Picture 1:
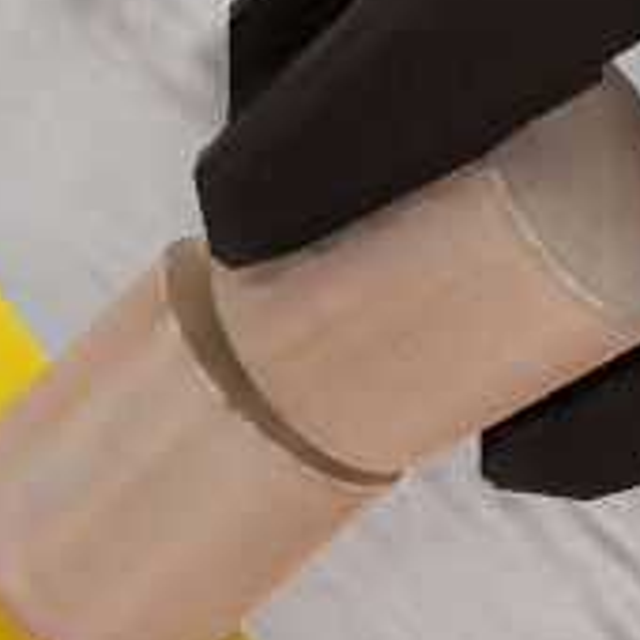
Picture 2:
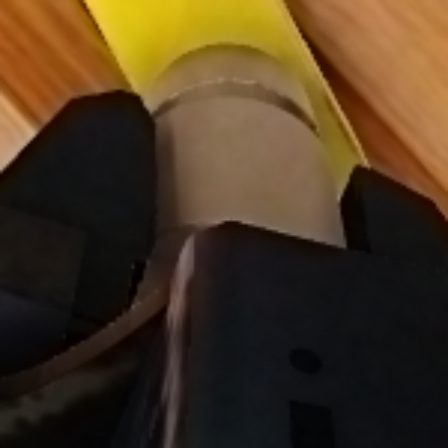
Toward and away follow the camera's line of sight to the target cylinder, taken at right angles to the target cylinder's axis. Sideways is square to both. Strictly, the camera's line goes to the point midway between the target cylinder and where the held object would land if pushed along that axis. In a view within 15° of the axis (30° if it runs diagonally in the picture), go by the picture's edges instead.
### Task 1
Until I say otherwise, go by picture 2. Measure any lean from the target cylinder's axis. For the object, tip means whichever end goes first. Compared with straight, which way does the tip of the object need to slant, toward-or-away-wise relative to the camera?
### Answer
Away from the camera
